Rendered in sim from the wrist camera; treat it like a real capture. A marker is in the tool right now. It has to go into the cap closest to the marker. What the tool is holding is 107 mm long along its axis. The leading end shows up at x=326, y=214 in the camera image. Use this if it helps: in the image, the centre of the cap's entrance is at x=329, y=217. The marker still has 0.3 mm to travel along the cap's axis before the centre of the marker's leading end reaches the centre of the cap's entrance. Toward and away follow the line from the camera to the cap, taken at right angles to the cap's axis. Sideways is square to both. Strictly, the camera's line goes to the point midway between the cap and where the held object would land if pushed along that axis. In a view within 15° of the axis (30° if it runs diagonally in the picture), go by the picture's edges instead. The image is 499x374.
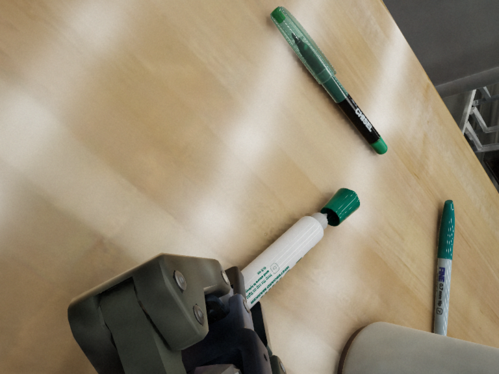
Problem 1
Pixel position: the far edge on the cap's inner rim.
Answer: x=325, y=221
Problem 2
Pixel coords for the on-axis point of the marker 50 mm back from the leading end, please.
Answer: x=276, y=260
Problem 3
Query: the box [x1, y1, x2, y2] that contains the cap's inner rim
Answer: [321, 208, 339, 225]
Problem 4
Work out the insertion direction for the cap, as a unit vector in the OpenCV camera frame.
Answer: [0.68, -0.51, 0.53]
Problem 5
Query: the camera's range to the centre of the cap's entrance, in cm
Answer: 24.0 cm
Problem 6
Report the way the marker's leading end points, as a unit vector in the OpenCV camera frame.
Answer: [0.68, -0.49, 0.54]
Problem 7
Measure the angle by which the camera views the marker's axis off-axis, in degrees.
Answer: 51°
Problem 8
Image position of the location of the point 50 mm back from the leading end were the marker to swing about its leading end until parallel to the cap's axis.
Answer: x=277, y=261
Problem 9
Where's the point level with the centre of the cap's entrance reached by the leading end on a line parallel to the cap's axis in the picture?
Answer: x=327, y=213
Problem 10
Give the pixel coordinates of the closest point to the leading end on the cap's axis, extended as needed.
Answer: x=329, y=217
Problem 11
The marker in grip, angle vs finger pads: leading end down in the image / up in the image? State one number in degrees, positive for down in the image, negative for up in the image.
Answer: 1
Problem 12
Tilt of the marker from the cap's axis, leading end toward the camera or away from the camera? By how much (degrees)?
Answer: away, 1°
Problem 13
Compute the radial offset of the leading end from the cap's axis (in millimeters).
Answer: 2.8 mm
